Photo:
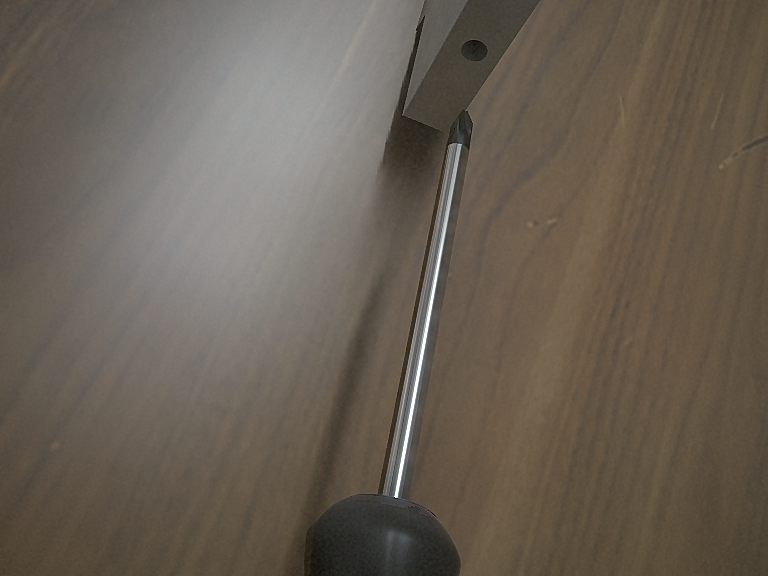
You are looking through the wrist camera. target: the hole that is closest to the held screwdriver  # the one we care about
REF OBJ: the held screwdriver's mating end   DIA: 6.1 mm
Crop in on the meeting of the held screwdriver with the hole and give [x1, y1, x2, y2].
[370, 0, 580, 210]
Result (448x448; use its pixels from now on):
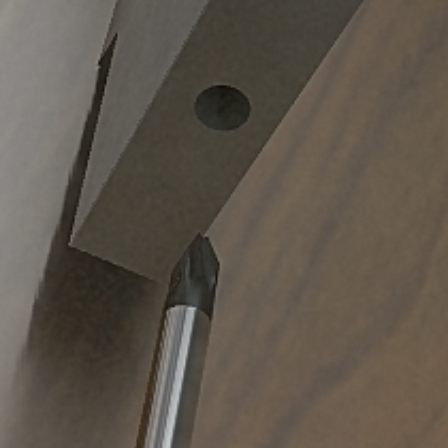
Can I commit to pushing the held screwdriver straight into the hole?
No. Shift the held screwdriver 2.4 mm away from the viewer. Then guide it straight in.
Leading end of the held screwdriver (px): (201, 238)
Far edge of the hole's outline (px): (218, 130)
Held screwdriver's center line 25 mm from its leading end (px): (171, 395)
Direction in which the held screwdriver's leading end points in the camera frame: [0.19, -0.84, 0.51]
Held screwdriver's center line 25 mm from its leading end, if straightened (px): (174, 397)
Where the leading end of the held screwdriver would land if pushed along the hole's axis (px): (225, 93)
